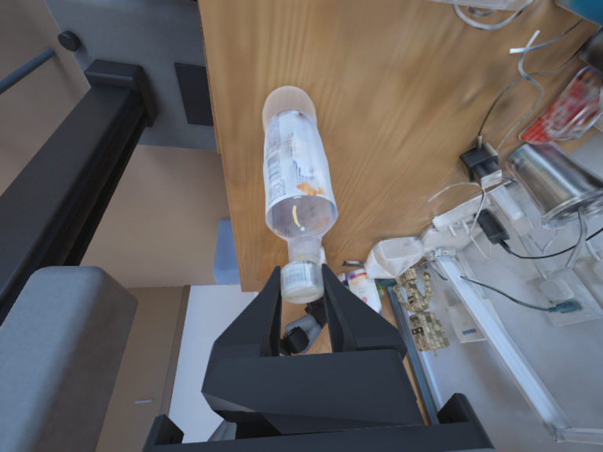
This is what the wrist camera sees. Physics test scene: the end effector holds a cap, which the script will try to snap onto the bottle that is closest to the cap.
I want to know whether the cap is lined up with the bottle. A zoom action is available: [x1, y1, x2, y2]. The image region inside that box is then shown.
[250, 240, 350, 340]
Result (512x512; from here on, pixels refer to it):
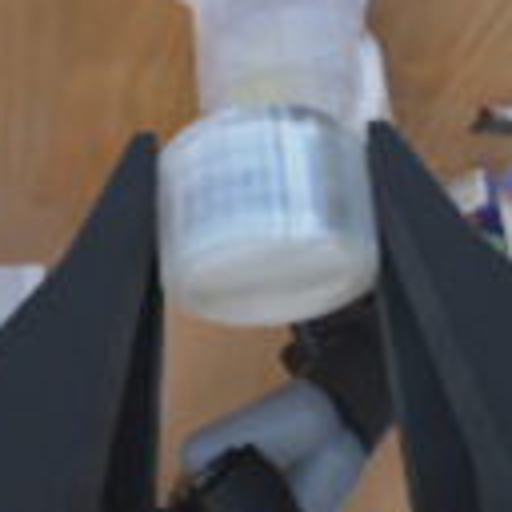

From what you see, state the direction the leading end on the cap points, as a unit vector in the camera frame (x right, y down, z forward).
[-0.09, -0.75, 0.66]

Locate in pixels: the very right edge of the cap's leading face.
(355, 143)

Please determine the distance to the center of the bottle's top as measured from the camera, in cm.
17.2 cm

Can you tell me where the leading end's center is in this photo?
(259, 153)

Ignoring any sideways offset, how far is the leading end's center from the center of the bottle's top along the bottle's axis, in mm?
6.6 mm

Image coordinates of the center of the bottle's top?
(284, 105)

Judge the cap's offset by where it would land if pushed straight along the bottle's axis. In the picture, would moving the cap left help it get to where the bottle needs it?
No

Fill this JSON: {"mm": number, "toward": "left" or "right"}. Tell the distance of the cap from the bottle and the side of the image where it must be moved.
{"mm": 4.2, "toward": "right"}

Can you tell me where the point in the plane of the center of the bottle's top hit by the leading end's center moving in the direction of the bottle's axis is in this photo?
(255, 110)

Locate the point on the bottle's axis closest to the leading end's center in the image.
(289, 148)

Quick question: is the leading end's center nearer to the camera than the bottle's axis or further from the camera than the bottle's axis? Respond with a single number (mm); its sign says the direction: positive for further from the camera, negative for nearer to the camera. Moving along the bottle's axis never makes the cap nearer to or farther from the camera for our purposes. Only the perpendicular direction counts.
0.5

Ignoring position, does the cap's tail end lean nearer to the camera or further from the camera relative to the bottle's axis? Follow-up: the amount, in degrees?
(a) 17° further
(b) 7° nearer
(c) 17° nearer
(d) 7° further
b

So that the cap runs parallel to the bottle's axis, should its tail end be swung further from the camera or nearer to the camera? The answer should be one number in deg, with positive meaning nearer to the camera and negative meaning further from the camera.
-7

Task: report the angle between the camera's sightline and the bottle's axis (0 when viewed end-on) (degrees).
65°

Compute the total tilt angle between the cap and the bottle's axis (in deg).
7°
